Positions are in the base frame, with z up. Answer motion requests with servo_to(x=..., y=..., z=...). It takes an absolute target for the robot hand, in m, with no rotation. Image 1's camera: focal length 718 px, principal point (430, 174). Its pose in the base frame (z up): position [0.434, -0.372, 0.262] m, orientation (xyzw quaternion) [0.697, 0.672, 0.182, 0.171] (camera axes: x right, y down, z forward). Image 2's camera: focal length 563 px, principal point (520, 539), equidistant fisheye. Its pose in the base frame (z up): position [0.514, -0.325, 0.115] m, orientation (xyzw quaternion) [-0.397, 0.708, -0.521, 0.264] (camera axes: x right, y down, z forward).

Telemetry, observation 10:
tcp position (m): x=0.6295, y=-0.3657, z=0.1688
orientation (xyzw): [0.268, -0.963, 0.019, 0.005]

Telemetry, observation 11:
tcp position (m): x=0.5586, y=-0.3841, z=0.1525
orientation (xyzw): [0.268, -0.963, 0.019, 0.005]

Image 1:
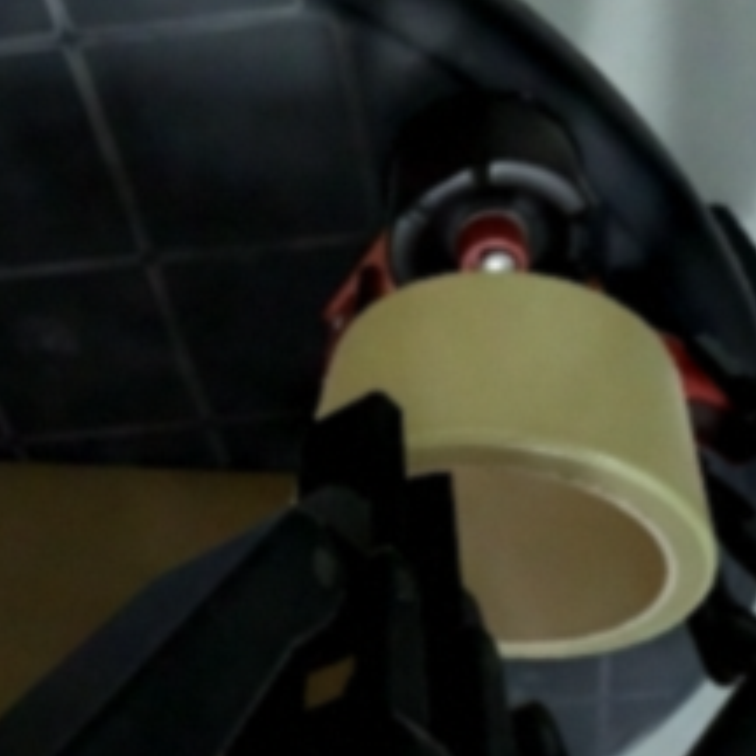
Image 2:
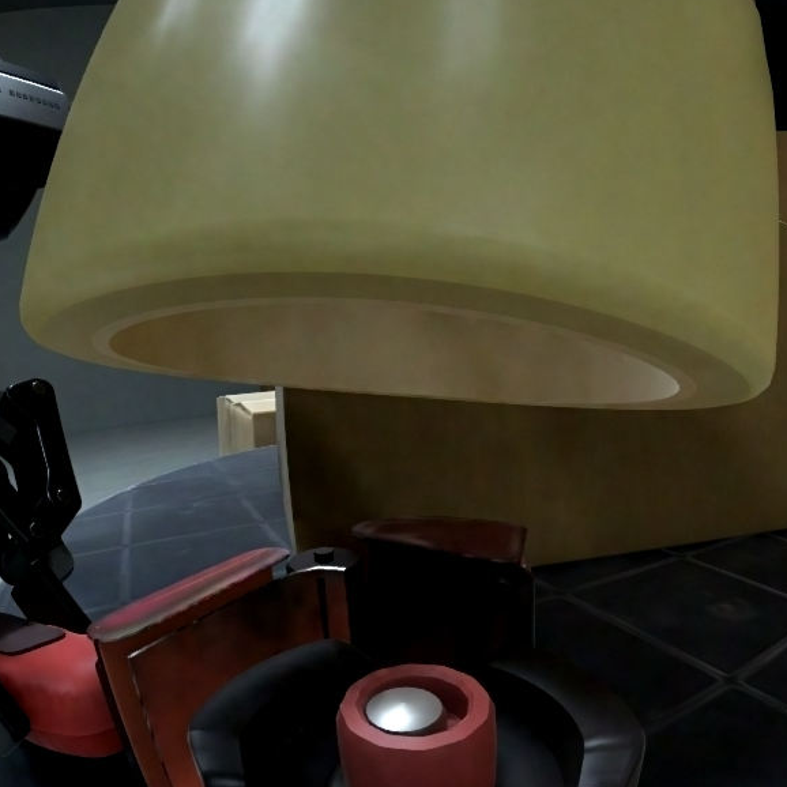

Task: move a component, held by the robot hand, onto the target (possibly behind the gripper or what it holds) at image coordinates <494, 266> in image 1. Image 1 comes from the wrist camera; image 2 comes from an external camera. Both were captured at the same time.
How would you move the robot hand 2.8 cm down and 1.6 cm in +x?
servo_to(x=0.5746, y=-0.3841, z=0.1245)
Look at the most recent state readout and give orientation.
[0.268, -0.963, 0.019, 0.005]
